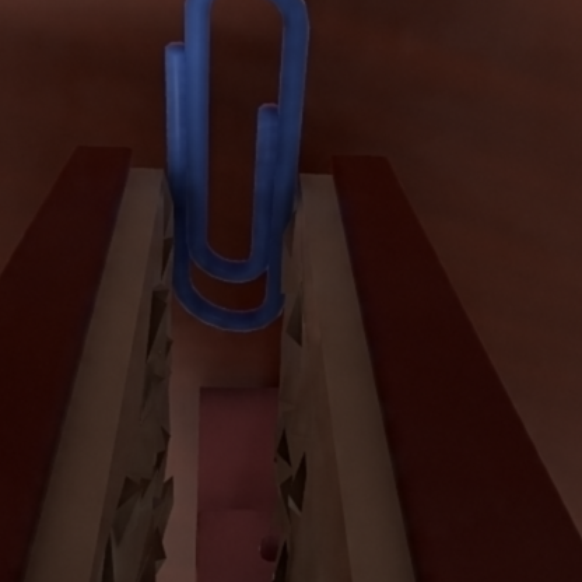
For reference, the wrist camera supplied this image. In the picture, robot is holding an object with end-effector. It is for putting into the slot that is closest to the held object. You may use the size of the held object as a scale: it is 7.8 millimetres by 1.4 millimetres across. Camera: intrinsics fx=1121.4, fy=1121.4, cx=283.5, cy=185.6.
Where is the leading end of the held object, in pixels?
(226, 326)
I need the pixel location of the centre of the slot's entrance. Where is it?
(309, 548)
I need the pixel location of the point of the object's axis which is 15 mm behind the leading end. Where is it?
(232, 158)
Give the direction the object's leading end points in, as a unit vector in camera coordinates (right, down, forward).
[-0.06, 0.73, 0.68]
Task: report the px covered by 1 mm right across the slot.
11.7
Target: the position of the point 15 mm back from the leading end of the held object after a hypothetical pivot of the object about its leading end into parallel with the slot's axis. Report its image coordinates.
(236, 172)
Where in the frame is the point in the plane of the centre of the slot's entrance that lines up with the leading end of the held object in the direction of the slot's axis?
(214, 528)
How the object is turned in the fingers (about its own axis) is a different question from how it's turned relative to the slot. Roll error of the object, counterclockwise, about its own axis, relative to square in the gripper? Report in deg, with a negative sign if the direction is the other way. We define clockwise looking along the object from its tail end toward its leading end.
-14
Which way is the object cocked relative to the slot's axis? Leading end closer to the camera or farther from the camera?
closer
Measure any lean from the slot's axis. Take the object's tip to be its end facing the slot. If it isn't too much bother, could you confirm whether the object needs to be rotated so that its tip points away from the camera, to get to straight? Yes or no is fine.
Yes
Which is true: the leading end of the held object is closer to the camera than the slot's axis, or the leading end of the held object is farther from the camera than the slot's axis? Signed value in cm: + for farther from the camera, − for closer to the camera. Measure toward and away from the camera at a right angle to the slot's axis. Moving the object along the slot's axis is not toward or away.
0.1
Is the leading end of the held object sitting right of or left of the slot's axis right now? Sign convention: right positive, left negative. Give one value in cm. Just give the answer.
-0.8
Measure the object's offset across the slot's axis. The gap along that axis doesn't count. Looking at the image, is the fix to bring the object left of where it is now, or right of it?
The fix is to bring it right.
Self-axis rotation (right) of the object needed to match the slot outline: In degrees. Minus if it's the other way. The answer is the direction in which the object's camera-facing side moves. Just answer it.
15
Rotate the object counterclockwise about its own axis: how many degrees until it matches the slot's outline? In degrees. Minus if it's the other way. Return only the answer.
15
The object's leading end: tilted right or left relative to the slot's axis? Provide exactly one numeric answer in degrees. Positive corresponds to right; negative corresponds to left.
1
